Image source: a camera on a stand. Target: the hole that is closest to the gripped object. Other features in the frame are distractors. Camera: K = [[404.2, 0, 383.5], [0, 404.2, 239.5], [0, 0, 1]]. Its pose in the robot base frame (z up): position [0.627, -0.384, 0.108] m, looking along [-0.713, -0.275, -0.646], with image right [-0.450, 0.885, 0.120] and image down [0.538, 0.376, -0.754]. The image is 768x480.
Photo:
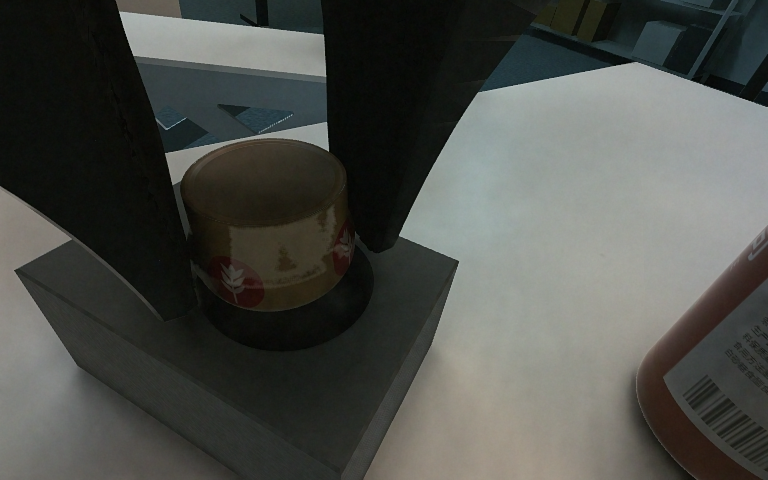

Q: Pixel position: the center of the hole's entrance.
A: (288, 276)
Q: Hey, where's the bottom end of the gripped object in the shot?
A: (277, 252)
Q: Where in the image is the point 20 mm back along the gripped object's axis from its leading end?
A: (267, 181)
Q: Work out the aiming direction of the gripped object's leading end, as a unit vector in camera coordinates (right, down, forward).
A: [-0.07, 0.75, 0.66]
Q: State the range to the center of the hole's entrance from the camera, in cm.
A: 9.8 cm
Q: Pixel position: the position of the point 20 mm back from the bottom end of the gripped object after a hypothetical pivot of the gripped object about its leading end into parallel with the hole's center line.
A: (273, 180)
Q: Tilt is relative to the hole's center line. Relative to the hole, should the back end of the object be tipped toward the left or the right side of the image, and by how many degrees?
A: Toward the right side, 3.1 degrees
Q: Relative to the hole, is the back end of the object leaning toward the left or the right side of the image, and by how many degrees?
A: Toward the left side, 3.1 degrees
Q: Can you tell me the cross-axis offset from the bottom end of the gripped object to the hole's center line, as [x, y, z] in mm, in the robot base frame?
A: [2.3, 4.7, 0.0]
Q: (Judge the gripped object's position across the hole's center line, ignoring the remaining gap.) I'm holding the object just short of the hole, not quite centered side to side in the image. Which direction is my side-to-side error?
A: Leftward.
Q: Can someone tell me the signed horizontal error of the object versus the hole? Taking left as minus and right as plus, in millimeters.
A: -2.2 mm
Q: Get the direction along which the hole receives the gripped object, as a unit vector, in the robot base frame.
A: [0.00, 0.00, -1.00]
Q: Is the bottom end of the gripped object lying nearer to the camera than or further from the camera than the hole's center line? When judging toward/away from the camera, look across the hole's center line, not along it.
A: further
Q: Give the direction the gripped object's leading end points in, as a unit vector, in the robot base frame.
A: [-0.04, 0.04, -1.00]
